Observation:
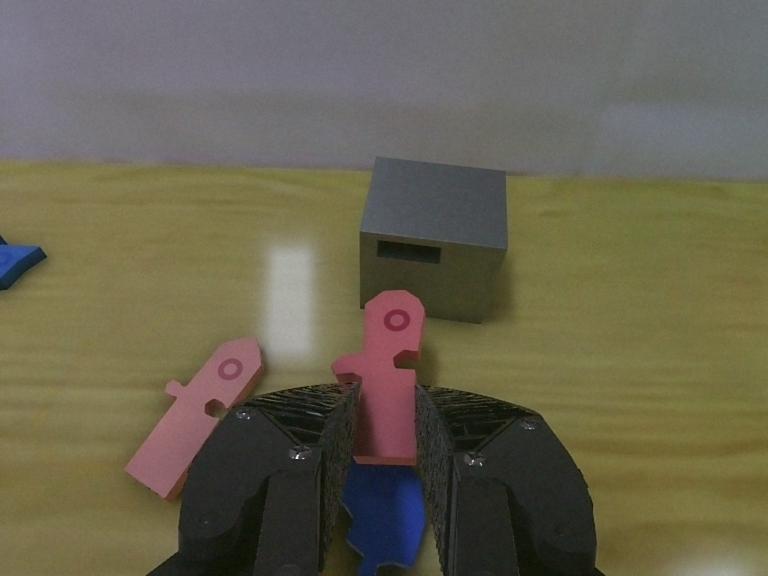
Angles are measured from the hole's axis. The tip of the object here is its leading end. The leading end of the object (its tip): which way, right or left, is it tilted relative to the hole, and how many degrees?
Left, 3°
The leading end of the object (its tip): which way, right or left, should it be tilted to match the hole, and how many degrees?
Right, 3°
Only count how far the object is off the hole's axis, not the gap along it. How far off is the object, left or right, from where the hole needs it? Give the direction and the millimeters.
2.5 mm left
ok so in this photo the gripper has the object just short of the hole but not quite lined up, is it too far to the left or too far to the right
too far to the left
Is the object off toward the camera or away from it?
away
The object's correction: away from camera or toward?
Toward the camera.
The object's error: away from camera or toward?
Away from the camera.
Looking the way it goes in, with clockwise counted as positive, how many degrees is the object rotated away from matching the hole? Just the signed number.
-9
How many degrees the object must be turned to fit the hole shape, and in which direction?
9° clockwise
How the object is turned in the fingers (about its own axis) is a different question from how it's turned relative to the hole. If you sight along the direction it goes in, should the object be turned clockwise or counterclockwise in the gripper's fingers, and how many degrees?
Clockwise, 8 degrees
